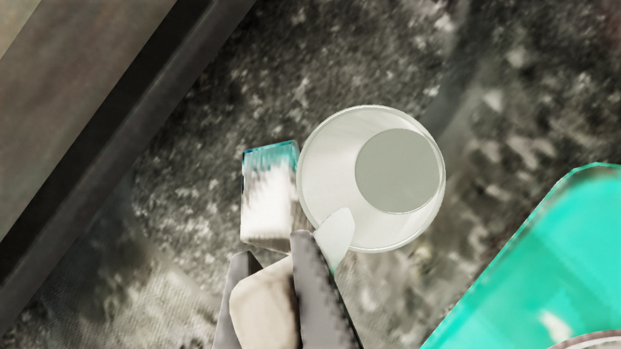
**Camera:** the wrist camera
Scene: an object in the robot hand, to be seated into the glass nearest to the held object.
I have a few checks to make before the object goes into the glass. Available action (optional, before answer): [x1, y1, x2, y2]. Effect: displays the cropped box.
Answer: [210, 29, 530, 349]
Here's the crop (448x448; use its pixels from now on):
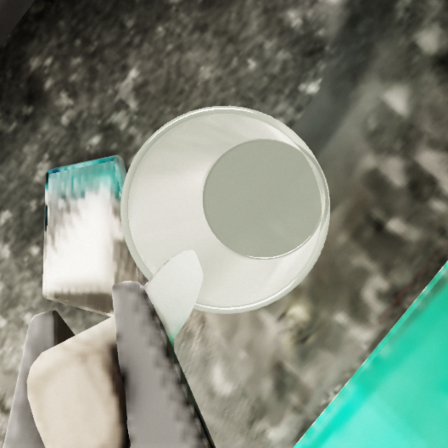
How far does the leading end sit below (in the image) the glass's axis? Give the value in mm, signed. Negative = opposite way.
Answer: 17.0
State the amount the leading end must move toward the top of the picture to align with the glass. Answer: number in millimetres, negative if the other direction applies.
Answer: 17.0
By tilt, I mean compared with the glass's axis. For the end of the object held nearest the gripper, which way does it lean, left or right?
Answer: right
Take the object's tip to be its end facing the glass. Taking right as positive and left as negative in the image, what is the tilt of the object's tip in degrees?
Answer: -6°
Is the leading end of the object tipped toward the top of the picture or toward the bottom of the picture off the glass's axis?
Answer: down
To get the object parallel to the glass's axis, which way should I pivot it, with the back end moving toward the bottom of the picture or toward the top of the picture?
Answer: down
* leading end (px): (197, 263)
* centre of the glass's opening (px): (222, 210)
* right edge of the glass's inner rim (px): (322, 211)
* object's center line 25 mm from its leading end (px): (191, 268)
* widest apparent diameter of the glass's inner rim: 196 px
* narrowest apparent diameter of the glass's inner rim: 192 px
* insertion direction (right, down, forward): [0.24, -0.03, 0.97]
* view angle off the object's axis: 5 deg
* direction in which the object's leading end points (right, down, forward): [0.13, 0.01, 0.99]
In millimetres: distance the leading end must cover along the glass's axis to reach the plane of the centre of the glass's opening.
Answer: Hard to tell from nearly end-on: about 0 to 6 mm. A look from the side would settle it.
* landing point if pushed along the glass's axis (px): (198, 263)
